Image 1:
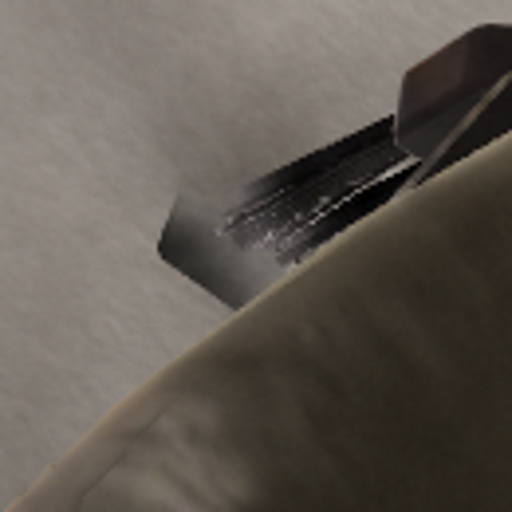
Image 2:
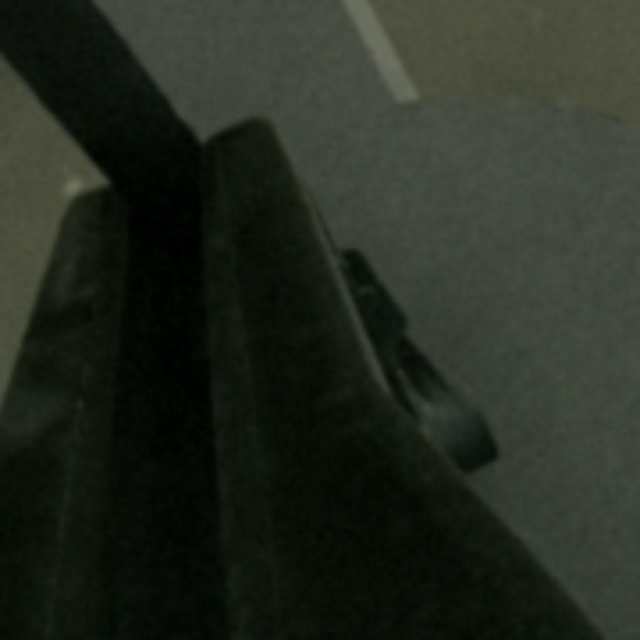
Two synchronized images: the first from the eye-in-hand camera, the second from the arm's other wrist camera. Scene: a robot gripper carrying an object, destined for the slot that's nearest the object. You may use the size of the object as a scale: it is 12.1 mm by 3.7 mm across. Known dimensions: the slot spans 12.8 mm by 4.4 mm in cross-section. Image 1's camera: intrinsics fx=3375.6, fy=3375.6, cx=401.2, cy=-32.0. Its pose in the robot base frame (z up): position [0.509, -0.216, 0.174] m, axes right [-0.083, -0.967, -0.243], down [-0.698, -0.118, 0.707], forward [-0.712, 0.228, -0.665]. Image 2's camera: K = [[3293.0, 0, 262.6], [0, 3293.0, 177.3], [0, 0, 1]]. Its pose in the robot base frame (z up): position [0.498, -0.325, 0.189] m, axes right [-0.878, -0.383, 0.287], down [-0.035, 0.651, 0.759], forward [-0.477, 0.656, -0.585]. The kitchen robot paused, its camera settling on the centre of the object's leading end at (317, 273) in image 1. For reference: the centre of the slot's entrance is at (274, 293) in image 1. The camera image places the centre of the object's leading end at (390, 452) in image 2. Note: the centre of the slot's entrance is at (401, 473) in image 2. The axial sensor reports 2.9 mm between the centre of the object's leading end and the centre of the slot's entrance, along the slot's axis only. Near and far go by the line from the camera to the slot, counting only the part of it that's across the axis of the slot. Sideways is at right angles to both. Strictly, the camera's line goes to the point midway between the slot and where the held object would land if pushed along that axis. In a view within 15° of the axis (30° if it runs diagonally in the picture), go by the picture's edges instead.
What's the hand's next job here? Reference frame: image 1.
Roll the object 9.7° clockwise, as seen from its tail end. Then push it straight in.

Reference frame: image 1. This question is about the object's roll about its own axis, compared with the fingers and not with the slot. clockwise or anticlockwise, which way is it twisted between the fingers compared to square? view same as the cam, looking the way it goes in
anticlockwise

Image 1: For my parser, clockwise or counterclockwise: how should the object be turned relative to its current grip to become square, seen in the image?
clockwise
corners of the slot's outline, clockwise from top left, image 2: (302, 489), (479, 403), (502, 458), (323, 544)
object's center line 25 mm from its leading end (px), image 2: (248, 275)
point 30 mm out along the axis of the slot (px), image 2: (231, 259)
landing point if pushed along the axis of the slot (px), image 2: (404, 470)
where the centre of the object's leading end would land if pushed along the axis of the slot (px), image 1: (280, 295)
